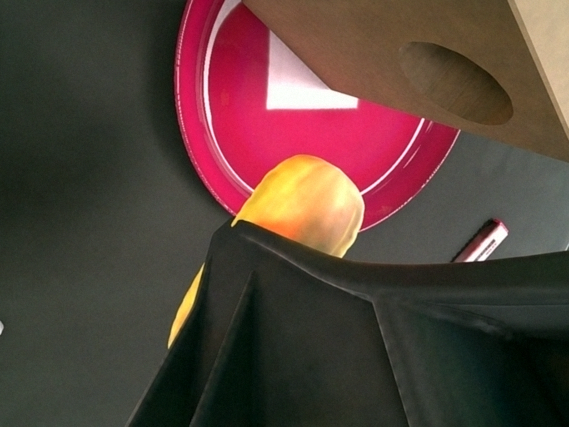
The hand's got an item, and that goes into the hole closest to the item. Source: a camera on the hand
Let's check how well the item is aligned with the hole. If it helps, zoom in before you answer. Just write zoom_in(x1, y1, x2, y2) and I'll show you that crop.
zoom_in(230, 0, 560, 330)
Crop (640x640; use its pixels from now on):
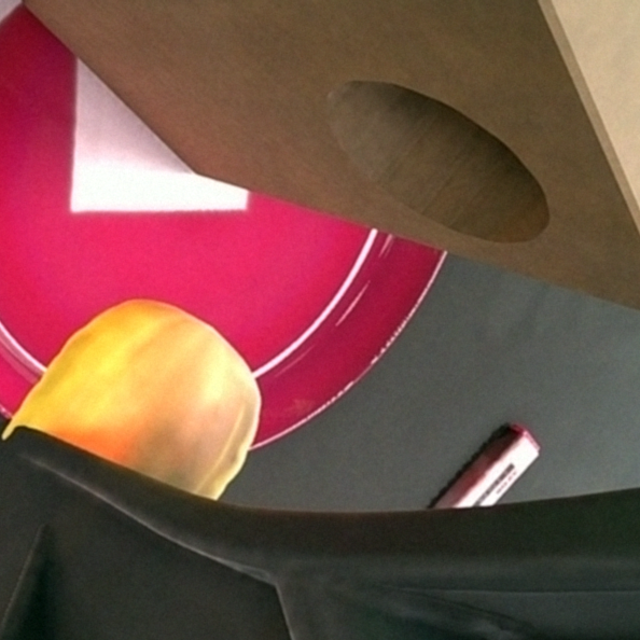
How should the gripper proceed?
Move the item 11.2 mm right and 4.2 mm to the far side. Then push it straight in.
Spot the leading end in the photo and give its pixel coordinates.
(211, 326)
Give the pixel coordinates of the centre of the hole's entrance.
(428, 167)
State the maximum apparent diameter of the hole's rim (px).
254 px
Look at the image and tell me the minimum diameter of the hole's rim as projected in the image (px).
108 px
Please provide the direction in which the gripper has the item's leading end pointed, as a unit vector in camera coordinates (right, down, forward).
[0.60, -0.79, -0.16]
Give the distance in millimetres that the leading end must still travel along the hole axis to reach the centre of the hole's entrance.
38.5 mm
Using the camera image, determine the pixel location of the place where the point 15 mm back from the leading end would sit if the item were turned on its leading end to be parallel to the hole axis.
(153, 402)
